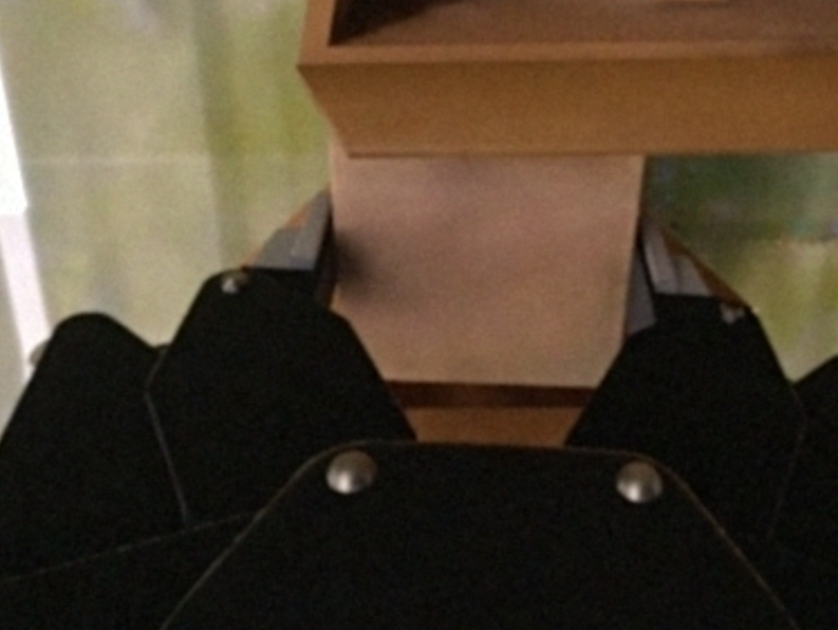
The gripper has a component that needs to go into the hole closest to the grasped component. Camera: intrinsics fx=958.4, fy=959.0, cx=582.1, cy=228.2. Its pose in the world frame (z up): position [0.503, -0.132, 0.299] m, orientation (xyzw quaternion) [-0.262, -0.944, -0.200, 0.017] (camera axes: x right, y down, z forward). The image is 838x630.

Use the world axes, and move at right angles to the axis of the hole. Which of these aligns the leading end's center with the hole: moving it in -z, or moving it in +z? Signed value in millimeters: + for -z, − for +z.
4.6
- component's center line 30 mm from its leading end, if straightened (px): x=488, y=201
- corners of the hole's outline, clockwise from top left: x=367, y=231, x=585, y=232, x=618, y=406, x=354, y=413
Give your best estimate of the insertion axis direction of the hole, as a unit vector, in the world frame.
[0.52, 0.79, -0.33]
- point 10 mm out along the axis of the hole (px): x=485, y=283
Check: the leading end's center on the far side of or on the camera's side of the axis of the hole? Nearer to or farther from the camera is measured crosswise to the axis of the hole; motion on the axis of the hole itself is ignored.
camera's side
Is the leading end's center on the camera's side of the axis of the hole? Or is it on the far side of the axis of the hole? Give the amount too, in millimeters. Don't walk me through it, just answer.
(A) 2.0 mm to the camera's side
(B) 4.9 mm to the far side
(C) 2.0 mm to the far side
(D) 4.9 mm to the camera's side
D
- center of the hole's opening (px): x=483, y=312
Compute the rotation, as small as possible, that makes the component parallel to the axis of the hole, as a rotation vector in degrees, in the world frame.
[-6, 4, 0]
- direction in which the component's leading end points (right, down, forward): [-0.10, 0.84, 0.54]
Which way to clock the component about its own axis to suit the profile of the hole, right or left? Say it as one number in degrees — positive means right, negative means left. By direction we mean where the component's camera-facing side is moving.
3
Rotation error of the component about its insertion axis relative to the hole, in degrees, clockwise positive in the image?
+3
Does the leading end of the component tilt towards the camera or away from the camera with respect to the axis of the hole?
towards
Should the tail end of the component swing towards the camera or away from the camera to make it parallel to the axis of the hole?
towards
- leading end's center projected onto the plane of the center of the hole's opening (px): x=480, y=326
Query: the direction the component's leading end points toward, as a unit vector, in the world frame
[0.54, 0.81, -0.20]
